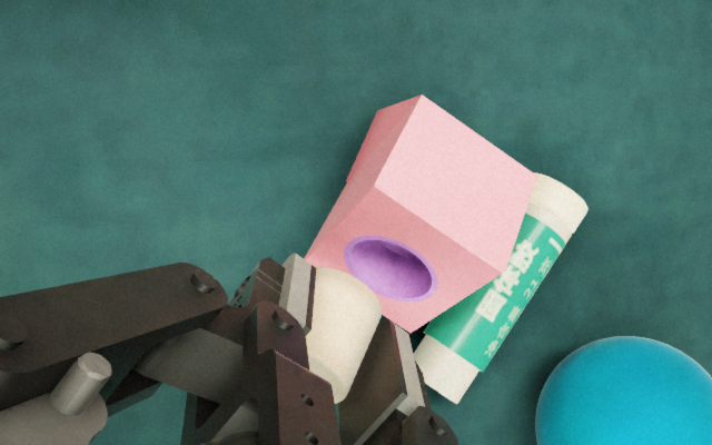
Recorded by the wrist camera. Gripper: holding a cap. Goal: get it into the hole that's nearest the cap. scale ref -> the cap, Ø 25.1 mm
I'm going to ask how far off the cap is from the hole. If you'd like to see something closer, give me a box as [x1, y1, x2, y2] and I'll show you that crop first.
[240, 180, 500, 440]
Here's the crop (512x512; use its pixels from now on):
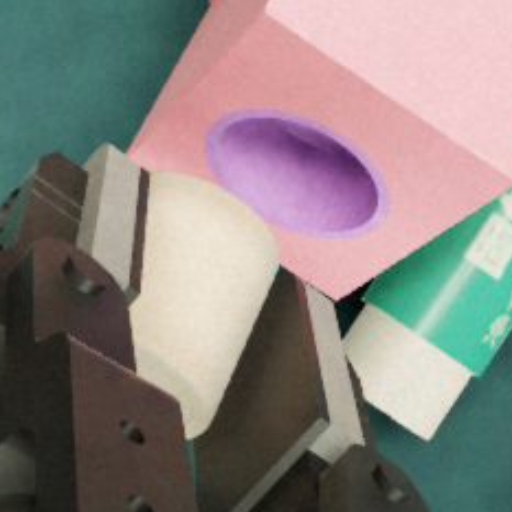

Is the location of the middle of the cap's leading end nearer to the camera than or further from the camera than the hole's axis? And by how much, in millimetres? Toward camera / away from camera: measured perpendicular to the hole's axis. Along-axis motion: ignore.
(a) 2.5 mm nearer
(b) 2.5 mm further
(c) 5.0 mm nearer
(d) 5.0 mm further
c

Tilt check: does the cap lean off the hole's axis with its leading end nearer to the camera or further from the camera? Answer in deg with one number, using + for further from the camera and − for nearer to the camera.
3

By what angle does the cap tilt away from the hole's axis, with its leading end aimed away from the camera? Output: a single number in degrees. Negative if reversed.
3

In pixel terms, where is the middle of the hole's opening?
[295, 176]

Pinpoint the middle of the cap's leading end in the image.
[194, 232]

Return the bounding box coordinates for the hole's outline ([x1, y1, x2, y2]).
[215, 117, 377, 232]

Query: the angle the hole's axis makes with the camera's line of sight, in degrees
56

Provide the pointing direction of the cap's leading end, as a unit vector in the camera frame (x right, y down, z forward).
[0.36, -0.69, 0.63]

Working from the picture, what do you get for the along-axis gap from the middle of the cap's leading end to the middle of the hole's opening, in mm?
19.1

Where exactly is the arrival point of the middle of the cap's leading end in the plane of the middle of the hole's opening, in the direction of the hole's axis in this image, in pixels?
[245, 131]

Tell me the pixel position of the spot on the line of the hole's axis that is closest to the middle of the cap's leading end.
[247, 278]
